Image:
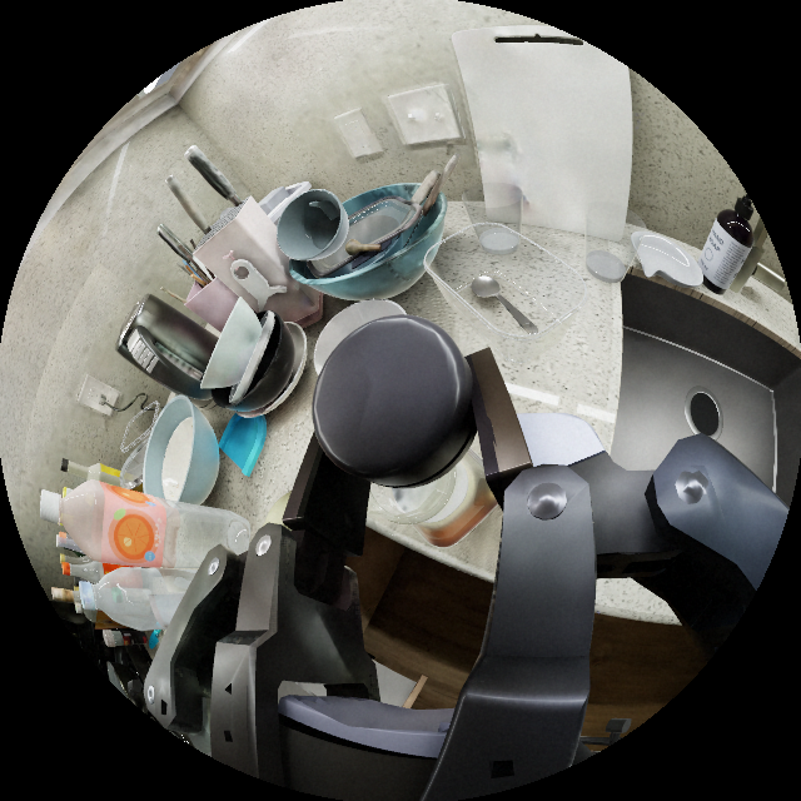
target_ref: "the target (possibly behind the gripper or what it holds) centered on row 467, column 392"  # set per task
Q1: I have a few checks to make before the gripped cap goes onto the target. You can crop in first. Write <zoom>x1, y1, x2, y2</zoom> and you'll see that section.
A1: <zoom>310, 270, 610, 570</zoom>
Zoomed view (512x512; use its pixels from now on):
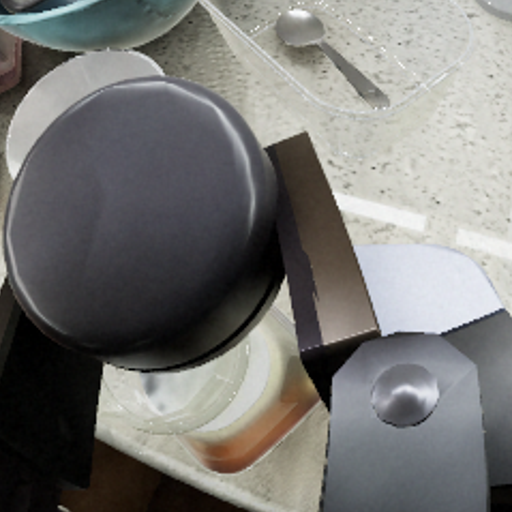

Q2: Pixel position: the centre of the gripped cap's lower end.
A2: (161, 237)

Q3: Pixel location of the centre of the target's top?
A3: (140, 337)

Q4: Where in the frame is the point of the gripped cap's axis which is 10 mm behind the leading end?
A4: (130, 213)

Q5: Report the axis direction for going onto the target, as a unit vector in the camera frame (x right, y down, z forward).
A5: [0.33, 0.37, 0.87]

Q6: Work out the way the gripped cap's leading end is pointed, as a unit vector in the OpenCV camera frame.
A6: [0.42, 0.35, 0.83]

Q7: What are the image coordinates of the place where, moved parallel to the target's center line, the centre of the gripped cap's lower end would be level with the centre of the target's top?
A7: (197, 277)

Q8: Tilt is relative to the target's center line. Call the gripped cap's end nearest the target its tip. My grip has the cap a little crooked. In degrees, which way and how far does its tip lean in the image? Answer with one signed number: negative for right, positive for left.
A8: -6°

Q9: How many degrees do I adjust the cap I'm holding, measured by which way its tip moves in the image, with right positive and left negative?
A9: -6°

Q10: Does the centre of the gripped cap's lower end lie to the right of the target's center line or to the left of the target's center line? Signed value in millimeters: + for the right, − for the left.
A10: 11.6

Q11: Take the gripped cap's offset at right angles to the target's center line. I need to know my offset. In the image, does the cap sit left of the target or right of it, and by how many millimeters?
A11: Right of it, 11.6 mm

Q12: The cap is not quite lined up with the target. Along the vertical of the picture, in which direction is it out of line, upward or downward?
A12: Upward
